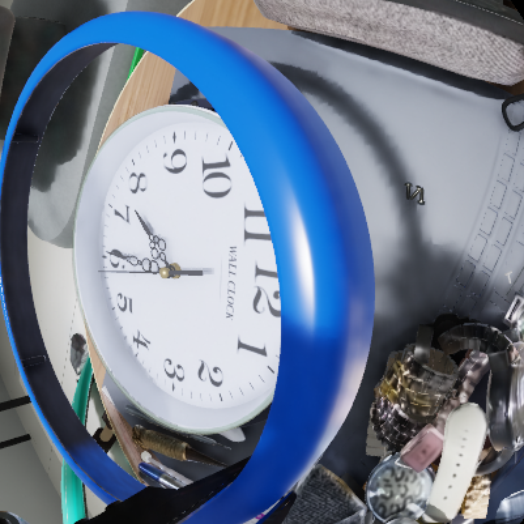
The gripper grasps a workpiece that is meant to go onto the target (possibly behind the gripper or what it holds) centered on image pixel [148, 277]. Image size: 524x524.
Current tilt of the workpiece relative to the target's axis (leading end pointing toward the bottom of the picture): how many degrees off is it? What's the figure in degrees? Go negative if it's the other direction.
0
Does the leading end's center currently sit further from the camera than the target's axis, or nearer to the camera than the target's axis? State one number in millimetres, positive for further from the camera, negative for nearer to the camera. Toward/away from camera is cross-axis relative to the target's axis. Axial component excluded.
-28.4
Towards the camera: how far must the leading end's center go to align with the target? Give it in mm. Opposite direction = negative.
-28.4
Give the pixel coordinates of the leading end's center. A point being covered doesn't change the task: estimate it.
[108, 283]
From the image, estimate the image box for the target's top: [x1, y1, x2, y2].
[71, 104, 309, 434]
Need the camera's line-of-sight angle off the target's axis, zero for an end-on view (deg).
51
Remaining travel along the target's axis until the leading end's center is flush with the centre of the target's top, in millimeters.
48.9 mm
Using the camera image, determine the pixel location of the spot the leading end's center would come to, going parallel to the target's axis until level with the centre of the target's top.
[177, 271]
